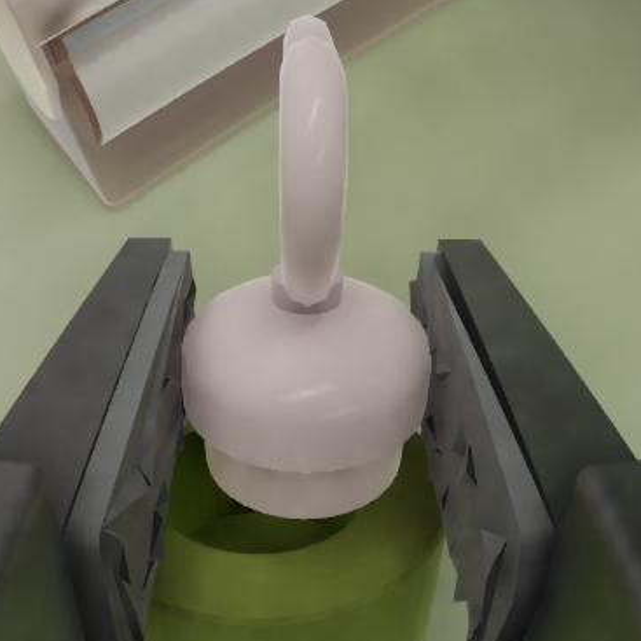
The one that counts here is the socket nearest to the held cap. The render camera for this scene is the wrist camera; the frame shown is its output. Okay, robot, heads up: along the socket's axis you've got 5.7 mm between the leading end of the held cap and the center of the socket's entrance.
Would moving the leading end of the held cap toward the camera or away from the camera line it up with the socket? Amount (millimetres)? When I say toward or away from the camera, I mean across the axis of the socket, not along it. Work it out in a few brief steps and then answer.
Leading end at [303, 450], socket at [259, 477]
Gap along the axis ≈ 5.7 mm
Pushed straight in, it lands at [302, 495]
Its miss has a component of 18.3 px toward the camera
Scale that way ≈ 6.08 px/mm
Offset = 18.3 / 6.08 = 3.0 mm
Final answer: 3.0 mm away
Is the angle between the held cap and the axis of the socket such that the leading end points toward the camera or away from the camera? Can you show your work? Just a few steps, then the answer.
If it were straight, the held cap would be seen about 54° from end-on
It's seen about 50° from end-on
Its tail end leans 54 - 50 = 4° toward the camera, so its leading end points away from the camera
Final answer: Away
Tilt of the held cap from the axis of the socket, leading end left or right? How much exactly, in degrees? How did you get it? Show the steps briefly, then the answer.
Leading end at [303, 450]
30 mm back along its center line: [309, 145]
If it were straight, that would be at [306, 139]
The difference has a component of 1.7 px right
At about 12.71 px/mm, that's 1.7 / 12.71 = 0.1 mm
Its tail end leans asin(0.1 / 30) = 0° that way
Final answer: 0°
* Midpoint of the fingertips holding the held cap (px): [304, 314]
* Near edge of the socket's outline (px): [256, 554]
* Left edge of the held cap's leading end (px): [206, 450]
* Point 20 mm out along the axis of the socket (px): [255, 303]
